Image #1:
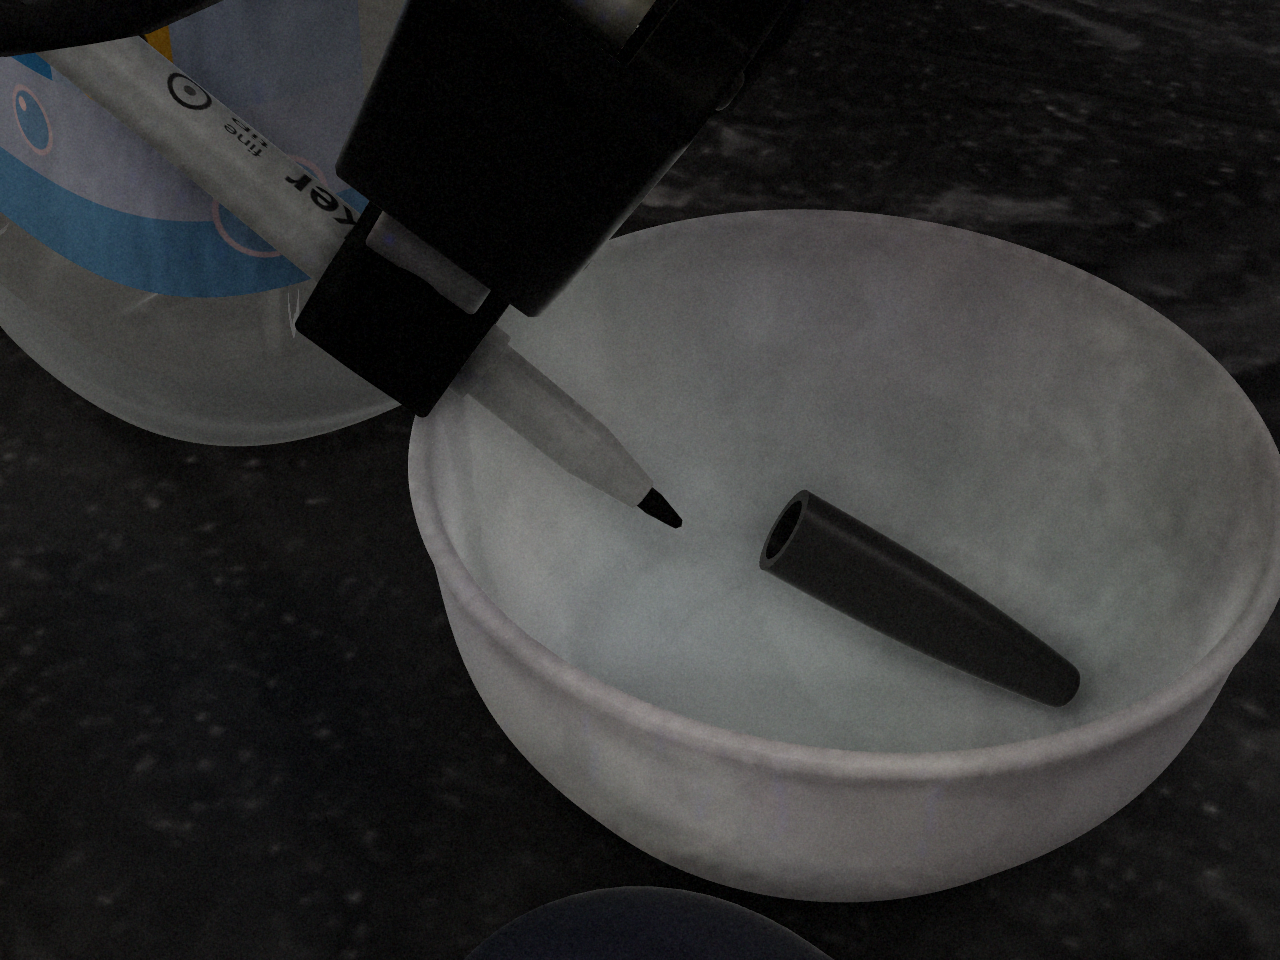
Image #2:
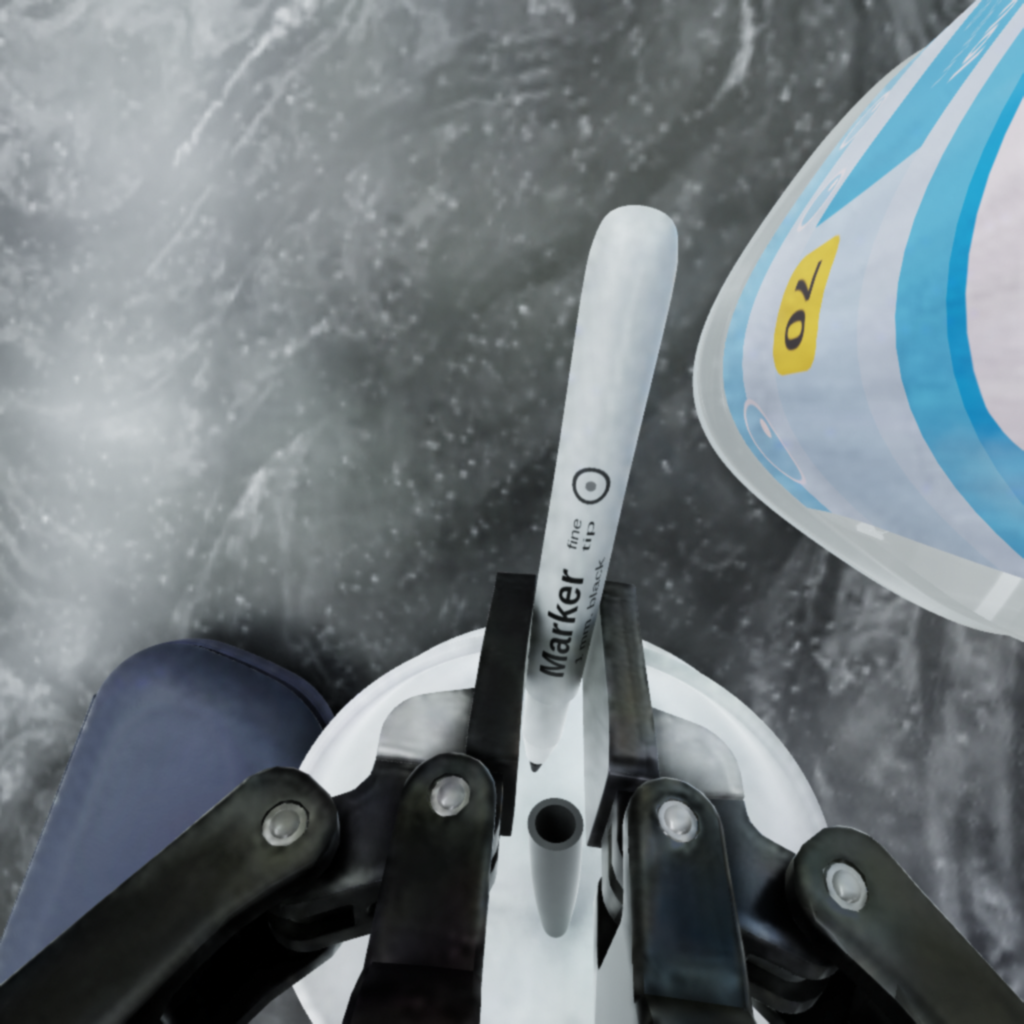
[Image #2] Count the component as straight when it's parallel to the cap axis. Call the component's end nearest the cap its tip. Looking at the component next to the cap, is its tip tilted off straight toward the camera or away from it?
Its tip is tilted off away from the camera.
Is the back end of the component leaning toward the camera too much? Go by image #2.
Yes
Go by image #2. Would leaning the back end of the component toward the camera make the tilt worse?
Yes
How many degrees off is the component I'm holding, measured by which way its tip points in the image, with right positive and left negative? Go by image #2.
-6°
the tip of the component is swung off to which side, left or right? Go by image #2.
left
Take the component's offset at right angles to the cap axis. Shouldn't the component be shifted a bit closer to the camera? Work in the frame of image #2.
Yes
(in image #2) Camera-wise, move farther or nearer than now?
Nearer
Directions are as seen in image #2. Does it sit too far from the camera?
Yes.
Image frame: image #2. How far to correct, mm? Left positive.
-4.6 mm
